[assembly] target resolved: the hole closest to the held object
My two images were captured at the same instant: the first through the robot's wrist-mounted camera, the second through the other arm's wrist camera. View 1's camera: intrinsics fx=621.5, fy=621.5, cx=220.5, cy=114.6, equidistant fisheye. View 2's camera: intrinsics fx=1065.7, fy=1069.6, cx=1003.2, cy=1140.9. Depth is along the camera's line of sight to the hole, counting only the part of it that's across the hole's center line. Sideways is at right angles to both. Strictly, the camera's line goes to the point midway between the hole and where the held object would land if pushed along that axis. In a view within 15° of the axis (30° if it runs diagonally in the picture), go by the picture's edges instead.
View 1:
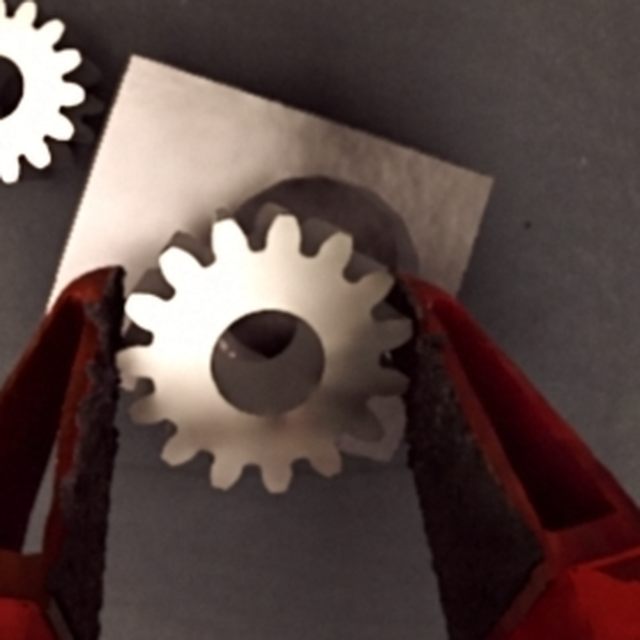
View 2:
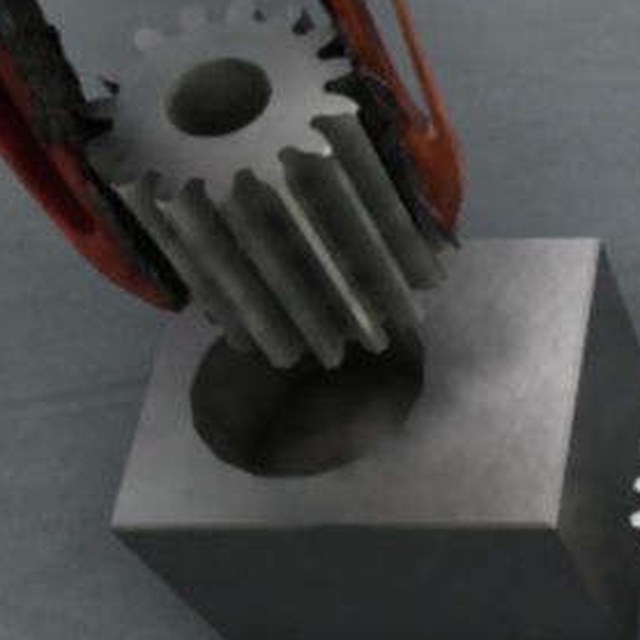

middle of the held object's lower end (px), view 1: (255, 321)
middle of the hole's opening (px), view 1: (315, 283)
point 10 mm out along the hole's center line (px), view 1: (324, 293)
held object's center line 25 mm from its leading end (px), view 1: (267, 362)
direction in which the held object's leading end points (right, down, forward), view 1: [-0.01, 0.09, 1.00]
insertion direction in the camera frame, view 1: [-0.01, 0.08, 1.00]
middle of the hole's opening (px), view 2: (307, 380)
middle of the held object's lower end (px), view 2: (328, 273)
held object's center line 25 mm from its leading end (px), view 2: (220, 100)
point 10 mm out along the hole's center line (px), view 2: (269, 326)
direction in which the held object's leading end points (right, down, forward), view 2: [0.03, 0.24, 0.97]
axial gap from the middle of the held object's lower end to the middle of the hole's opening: 0.0128 m
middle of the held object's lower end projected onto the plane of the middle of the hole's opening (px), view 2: (373, 345)
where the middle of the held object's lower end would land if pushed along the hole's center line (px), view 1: (250, 305)
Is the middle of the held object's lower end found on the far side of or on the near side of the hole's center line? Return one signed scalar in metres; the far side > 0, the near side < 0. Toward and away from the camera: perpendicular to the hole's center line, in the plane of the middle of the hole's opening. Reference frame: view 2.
0.0002
